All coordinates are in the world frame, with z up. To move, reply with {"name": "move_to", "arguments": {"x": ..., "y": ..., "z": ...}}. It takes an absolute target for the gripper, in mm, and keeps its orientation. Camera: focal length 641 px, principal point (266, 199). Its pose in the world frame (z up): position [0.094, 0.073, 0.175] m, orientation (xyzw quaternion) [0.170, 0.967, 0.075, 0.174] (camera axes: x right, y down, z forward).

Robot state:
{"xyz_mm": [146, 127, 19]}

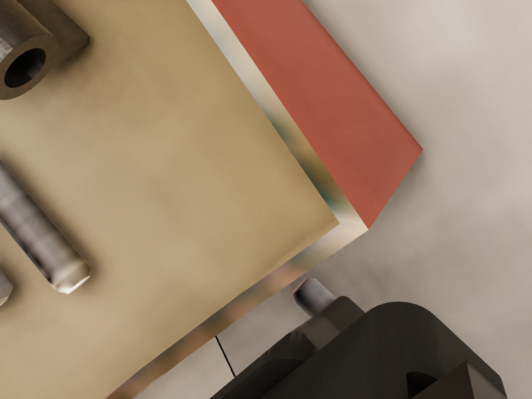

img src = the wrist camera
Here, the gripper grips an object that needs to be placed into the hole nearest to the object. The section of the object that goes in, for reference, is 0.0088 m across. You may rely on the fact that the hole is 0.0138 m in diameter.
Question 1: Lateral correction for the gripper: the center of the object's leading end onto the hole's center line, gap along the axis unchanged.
{"name": "move_to", "arguments": {"x": 152, "y": 130, "z": 24}}
